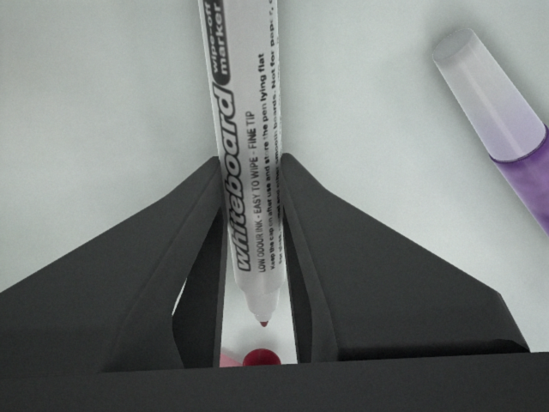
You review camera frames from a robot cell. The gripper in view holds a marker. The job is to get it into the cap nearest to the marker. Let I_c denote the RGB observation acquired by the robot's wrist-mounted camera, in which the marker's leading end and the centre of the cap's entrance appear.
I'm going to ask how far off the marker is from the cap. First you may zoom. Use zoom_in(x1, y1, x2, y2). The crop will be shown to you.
zoom_in(190, 220, 360, 390)
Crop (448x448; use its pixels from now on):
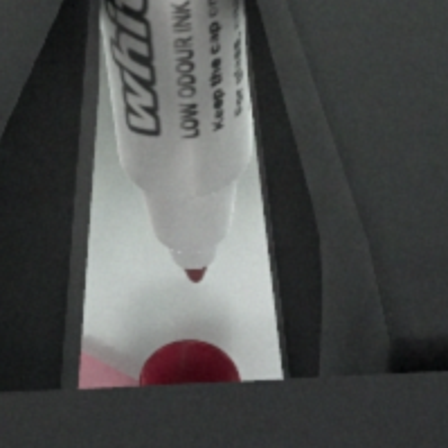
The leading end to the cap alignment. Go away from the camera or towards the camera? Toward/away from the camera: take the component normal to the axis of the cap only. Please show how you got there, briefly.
Leading end at (196, 281), cap at (190, 382)
Gap along the axis ≈ 25.5 mm
Pushed straight in, it lands at (187, 394)
Its miss has a component of 12.0 px towards the camera
Scale that way ≈ 5.93 px/mm
Offset = 12.0 / 5.93 = 2.0 mm
Answer: away
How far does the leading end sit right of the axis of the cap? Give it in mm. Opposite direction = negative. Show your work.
Leading end at (196, 281), cap at (190, 382)
Gap along the axis ≈ 25.5 mm
Pushed straight in, it lands at (187, 394)
Its miss has a component of 1.4 px left
Scale that way ≈ 6.65 px/mm
Offset = 1.4 / 6.65 = 0.2 mm
Answer: -0.2
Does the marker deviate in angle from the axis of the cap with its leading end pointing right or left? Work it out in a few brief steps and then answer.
Leading end at (196, 281)
30 mm back along its center line: (183, 120)
If it were straight, that would be at (209, 117)
The difference has a component of 24.9 px left
At about 8.3 px/mm, that's 24.9 / 8.3 = 3.0 mm
Its back end leans asin(3.0 / 30) = 6° that way, so its leading end points right
Answer: right
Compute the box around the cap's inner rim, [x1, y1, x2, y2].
[145, 343, 235, 424]
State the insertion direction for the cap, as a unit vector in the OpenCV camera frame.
[-0.06, 0.82, 0.57]
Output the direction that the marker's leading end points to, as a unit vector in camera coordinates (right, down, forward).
[0.04, 0.81, 0.58]
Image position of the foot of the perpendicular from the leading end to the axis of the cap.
(198, 270)
